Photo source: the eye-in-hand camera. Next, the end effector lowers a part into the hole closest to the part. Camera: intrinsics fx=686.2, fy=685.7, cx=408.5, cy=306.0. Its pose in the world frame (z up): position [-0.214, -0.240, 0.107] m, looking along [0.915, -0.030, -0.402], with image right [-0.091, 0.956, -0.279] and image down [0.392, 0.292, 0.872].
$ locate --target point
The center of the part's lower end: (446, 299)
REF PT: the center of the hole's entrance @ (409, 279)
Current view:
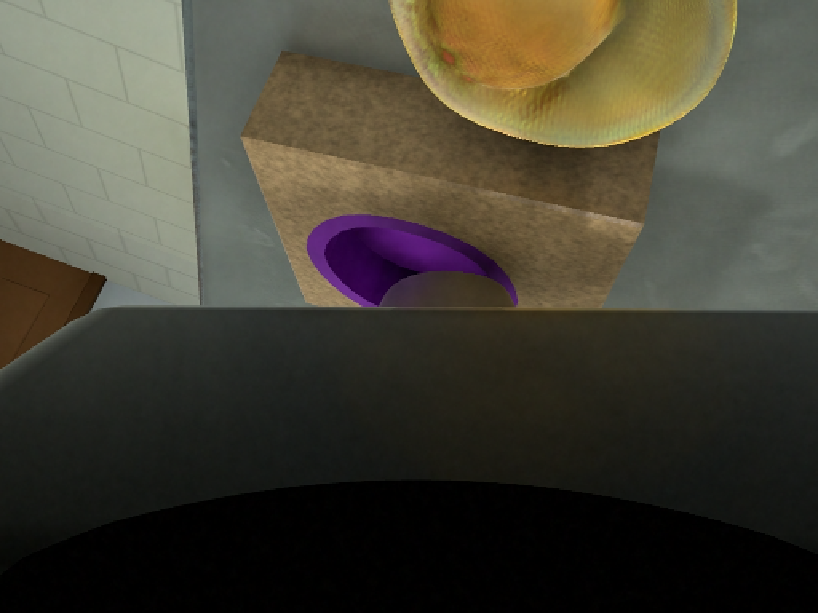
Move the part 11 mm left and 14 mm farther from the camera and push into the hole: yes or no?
No. Tilt the part's back end 15 degrees left and 4 degrees farther from the camera, pivoting on its leading end. Then make that move, and push it straight in.
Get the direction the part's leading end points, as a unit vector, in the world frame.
[0.07, -0.26, -0.96]
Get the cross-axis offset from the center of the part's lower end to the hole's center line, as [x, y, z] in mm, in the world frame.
[14.2, -10.8, 0.0]
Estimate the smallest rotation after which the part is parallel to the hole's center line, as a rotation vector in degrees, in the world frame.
[15, 4, 0]
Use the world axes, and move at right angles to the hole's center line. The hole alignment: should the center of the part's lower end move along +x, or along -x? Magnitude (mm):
+x, 14 mm
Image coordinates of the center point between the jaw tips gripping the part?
(447, 350)
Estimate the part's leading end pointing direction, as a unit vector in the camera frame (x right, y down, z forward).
[0.02, -0.89, 0.46]
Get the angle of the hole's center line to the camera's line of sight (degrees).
64 degrees
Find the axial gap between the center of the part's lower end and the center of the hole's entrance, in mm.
9 mm
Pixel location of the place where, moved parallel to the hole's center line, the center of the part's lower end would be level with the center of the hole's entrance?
(455, 268)
